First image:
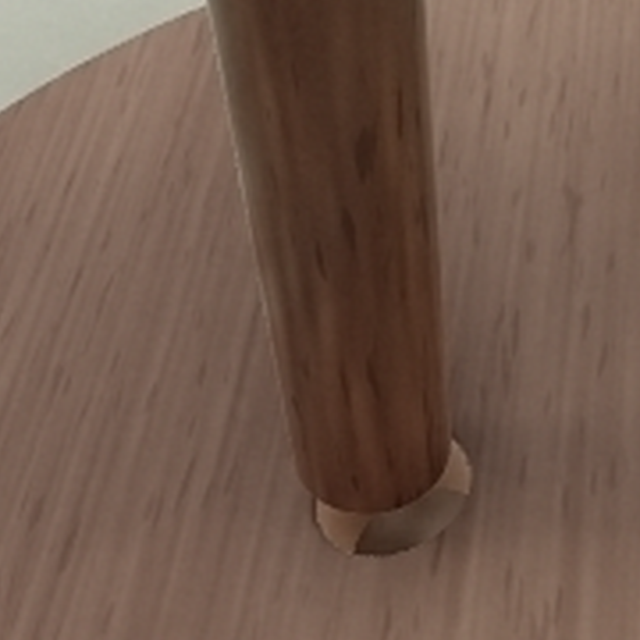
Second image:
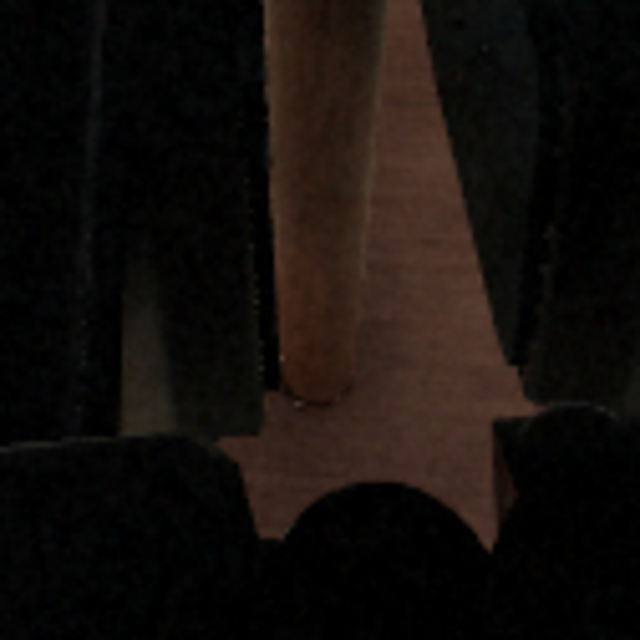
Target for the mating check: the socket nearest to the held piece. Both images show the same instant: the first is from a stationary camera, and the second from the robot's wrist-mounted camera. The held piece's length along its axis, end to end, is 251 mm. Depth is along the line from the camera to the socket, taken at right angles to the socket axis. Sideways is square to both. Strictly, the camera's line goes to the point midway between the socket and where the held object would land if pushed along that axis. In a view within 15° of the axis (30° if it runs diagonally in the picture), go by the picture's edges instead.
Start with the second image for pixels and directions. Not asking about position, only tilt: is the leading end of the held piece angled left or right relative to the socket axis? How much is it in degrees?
1° left
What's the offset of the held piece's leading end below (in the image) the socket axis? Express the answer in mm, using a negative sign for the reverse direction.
-0.2
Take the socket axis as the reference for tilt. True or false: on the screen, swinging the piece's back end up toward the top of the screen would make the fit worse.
True
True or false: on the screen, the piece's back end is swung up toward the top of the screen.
True
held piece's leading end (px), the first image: (372, 452)
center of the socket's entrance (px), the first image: (390, 483)
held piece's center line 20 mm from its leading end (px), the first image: (351, 282)
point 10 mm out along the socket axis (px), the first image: (351, 407)
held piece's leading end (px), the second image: (318, 362)
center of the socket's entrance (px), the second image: (314, 364)
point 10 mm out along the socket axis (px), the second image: (313, 363)
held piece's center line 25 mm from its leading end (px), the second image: (319, 314)
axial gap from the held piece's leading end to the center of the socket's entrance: 5.2 mm
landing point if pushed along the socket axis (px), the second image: (318, 363)
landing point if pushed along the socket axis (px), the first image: (392, 490)
